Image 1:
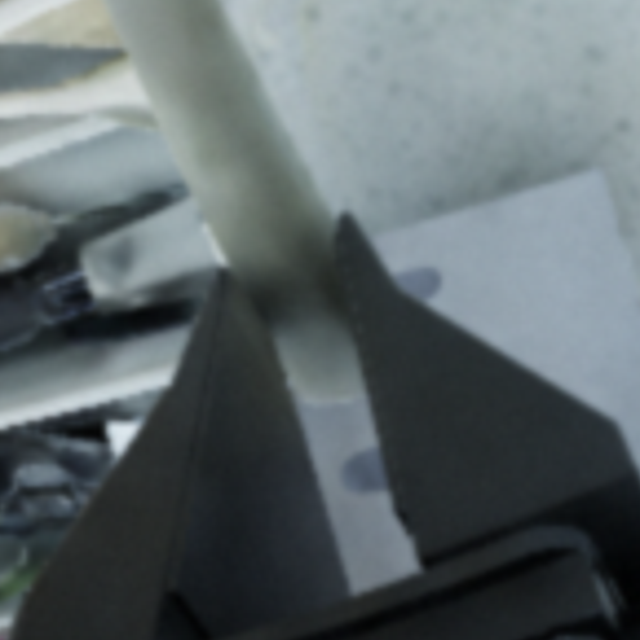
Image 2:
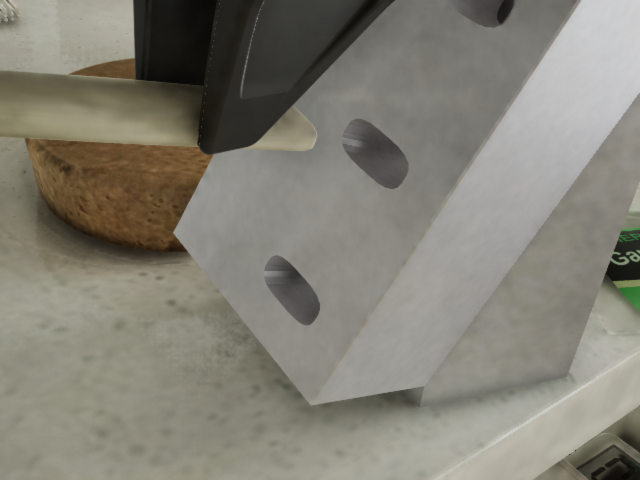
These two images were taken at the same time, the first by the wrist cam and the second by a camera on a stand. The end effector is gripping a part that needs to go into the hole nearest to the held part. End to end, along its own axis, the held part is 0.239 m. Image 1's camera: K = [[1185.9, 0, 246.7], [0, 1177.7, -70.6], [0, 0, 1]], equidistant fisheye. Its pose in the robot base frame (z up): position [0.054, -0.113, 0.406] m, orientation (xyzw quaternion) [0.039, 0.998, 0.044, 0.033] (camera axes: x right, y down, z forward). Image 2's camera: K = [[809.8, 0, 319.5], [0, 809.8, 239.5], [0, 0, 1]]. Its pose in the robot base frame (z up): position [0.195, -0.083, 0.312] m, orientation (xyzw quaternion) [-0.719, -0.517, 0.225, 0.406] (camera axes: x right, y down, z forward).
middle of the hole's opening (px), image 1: (400, 463)
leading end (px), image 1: (357, 389)
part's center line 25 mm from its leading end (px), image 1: (300, 279)
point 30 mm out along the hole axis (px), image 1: (342, 368)
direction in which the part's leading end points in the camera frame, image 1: [0.38, 0.86, 0.34]
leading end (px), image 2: (297, 121)
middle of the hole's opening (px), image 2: (374, 153)
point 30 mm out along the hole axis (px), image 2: (285, 135)
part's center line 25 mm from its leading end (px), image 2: (199, 115)
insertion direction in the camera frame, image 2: [0.66, 0.04, 0.75]
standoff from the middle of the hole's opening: 27.3 mm
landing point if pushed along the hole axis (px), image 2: (376, 139)
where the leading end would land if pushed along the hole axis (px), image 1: (409, 474)

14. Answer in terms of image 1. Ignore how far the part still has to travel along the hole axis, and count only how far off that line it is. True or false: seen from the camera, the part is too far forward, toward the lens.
True

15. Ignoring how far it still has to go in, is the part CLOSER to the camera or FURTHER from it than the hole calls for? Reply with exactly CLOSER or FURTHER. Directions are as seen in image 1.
CLOSER

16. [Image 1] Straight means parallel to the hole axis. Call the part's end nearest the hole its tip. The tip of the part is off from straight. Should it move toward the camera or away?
away

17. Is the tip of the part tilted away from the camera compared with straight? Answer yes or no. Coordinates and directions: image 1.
no
